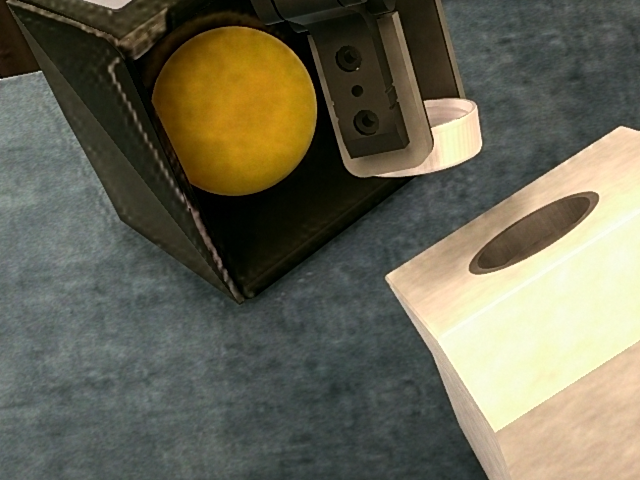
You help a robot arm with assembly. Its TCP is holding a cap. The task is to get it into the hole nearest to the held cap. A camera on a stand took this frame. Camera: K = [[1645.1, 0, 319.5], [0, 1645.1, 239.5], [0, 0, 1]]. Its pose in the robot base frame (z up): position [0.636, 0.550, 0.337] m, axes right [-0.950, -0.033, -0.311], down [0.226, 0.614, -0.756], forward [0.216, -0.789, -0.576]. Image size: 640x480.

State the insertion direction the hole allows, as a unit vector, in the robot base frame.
[-0.27, 0.34, -0.90]
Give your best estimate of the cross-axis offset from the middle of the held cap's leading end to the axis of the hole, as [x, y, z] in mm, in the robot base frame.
[-15.1, 2.2, 5.4]
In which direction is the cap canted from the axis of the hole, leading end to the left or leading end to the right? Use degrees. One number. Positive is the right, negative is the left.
-20
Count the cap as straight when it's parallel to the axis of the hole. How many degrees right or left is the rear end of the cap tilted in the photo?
20° right.
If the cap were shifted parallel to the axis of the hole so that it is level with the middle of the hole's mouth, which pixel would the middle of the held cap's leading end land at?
[480, 256]
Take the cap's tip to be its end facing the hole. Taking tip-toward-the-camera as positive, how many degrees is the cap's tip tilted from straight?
-5 degrees
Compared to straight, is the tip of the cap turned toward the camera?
No
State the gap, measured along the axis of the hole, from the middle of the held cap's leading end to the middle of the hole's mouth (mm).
30 mm
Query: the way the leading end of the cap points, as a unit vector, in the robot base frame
[0.09, 0.34, -0.94]
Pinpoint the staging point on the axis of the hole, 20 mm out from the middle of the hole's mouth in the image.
[493, 166]
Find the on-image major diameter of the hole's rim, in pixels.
130 px
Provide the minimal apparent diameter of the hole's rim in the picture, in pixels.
33 px
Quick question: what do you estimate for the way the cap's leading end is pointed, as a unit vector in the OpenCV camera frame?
[0.19, 0.94, 0.29]
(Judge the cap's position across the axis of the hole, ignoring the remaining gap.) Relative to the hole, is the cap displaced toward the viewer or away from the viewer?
Away from the viewer
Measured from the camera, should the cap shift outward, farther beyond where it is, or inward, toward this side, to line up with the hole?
Inward
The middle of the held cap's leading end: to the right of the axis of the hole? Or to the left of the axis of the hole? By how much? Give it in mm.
left, 15 mm
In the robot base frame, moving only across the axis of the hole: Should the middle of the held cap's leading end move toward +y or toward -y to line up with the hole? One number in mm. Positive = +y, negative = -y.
2
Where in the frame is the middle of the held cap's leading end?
[421, 158]
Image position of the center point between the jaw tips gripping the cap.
[404, 122]
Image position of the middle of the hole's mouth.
[533, 232]
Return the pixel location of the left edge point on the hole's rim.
[477, 265]
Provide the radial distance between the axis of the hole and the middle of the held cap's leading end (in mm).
16 mm
